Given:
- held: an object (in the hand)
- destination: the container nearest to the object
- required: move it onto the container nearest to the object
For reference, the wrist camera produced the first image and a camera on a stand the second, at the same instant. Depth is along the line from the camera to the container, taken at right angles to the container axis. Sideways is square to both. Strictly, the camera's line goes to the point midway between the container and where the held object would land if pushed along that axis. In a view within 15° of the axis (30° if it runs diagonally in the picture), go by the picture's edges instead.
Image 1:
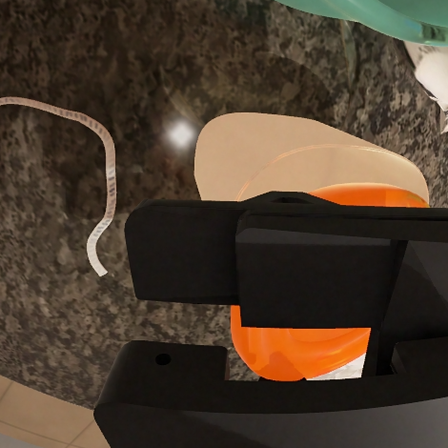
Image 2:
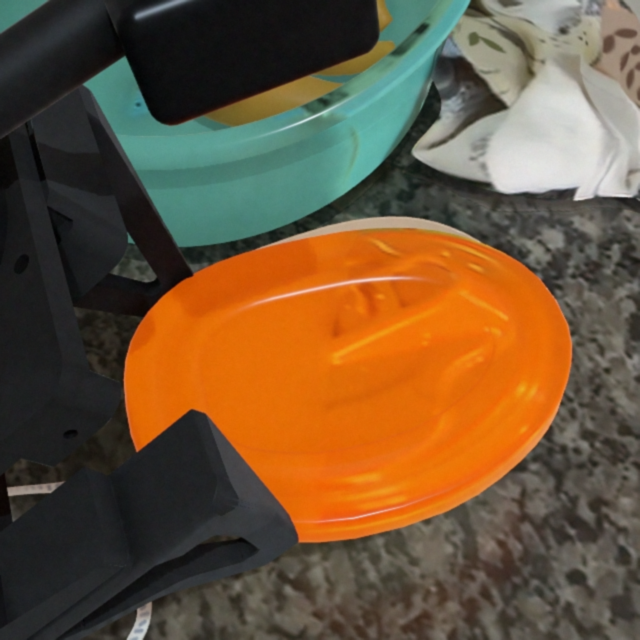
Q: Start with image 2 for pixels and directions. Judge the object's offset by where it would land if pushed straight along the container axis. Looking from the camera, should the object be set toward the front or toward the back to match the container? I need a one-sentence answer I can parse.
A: It should be set toward the back.
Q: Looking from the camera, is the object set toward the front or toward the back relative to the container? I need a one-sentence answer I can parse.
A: It is set toward the front.
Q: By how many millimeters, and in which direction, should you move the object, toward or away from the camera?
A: 19.7 mm away from the camera
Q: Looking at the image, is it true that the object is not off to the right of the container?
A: No
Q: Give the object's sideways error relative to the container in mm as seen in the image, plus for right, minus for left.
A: +1.6 mm
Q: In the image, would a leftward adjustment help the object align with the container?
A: Yes
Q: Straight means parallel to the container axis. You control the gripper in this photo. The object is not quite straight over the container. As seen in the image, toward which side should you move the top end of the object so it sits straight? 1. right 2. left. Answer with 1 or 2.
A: 2
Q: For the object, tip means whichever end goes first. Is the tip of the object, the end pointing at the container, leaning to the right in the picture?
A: No
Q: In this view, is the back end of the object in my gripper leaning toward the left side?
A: No
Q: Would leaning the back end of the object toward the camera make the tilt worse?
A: No
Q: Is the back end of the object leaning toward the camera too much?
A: No
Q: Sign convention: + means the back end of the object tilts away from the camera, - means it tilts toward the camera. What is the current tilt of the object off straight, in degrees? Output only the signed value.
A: +8
